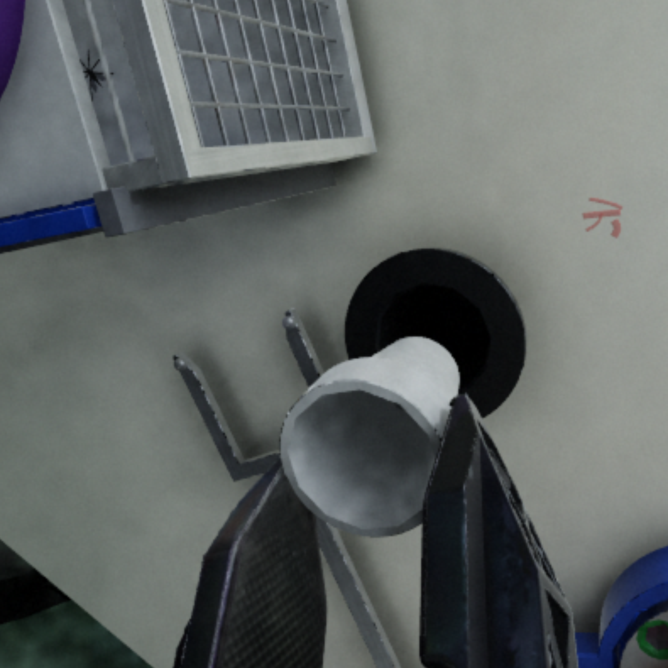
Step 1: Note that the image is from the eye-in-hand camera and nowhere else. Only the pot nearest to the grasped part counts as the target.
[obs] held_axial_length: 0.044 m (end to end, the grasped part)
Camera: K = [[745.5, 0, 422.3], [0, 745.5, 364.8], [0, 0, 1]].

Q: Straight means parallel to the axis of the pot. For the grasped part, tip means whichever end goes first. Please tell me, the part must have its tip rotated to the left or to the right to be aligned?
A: To the right.

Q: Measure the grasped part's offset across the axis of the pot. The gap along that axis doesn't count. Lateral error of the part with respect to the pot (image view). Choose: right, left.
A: Right

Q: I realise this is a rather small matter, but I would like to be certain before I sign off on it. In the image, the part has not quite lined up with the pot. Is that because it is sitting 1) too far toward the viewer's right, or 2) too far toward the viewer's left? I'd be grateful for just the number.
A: 1

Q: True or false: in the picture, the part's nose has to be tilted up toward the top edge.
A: False

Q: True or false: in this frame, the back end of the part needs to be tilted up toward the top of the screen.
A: True

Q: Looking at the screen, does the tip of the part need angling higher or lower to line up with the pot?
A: Lower

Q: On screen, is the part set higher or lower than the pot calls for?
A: lower

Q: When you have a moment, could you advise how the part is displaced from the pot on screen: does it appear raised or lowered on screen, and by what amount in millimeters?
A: Lowered, 2 mm

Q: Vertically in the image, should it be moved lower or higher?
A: Higher
